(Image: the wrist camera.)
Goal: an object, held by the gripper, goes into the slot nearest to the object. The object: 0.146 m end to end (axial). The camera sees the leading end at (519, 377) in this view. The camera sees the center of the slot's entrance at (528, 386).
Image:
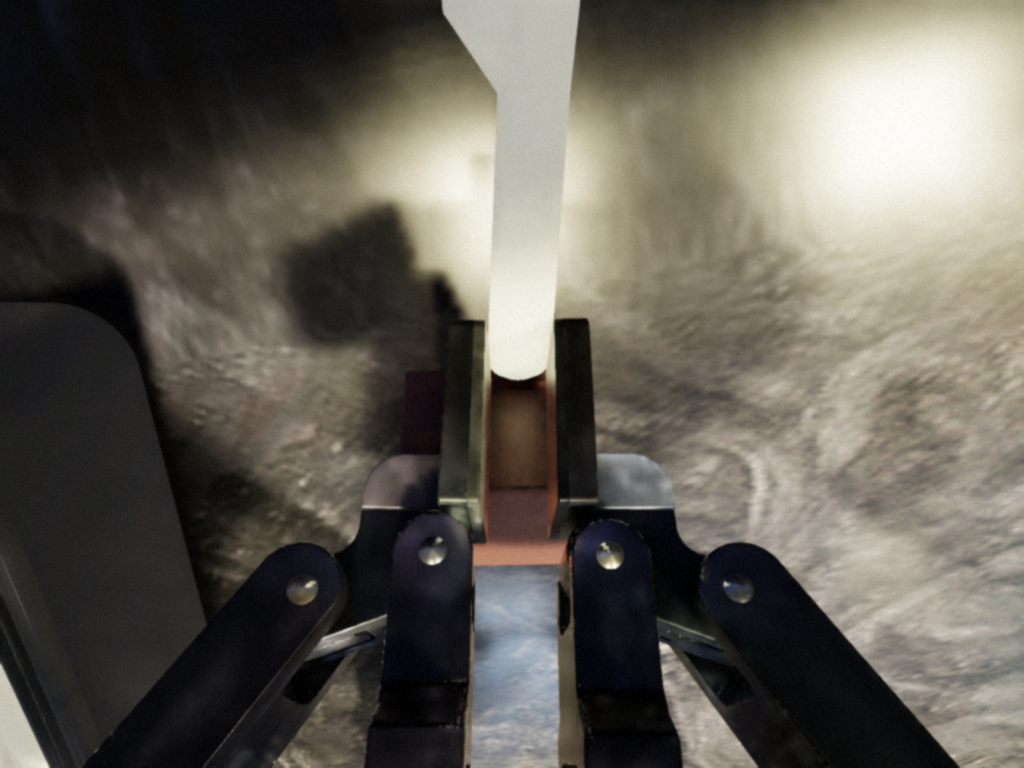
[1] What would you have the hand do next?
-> Shift the object 2 mm to the right and 1 mm away from the viewer. Then slide it straight in.
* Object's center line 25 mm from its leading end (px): (519, 305)
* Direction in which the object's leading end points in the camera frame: [0.00, 0.50, 0.86]
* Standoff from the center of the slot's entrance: 5 mm
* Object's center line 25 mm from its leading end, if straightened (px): (519, 304)
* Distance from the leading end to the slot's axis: 2 mm
